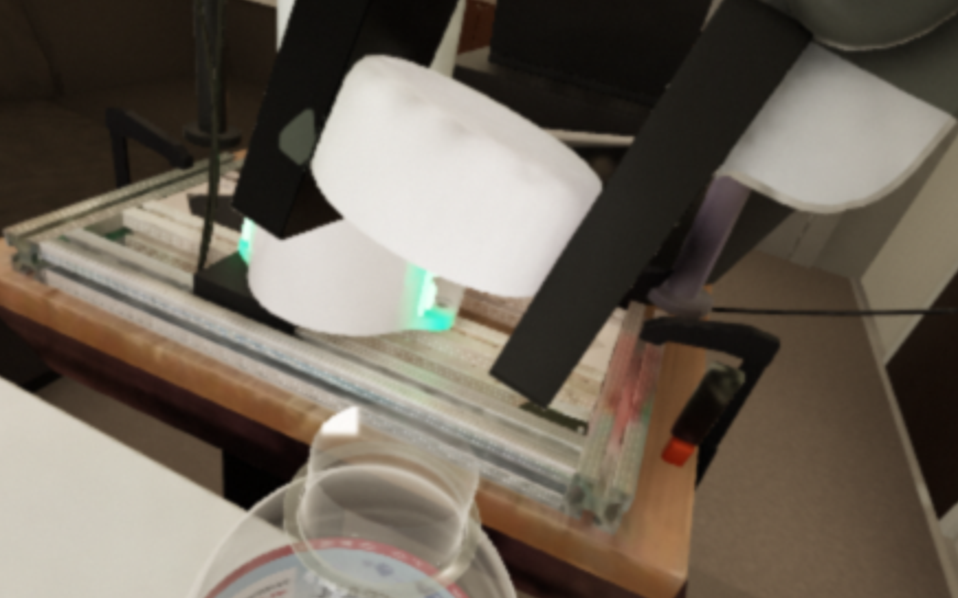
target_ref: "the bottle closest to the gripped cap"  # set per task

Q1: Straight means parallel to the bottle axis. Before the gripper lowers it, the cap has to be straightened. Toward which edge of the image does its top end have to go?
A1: Left
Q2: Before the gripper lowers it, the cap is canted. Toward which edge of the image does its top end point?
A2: Right
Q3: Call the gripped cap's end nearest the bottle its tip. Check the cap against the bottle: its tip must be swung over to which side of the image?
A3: Right
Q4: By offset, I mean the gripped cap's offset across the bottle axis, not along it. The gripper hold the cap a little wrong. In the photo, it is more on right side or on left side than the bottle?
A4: Left side
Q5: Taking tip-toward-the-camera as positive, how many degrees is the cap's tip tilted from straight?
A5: 4 degrees
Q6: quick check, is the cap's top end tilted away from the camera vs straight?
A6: yes
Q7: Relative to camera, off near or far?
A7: Far
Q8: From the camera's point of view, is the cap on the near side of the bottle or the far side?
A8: The far side.
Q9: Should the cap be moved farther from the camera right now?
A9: No
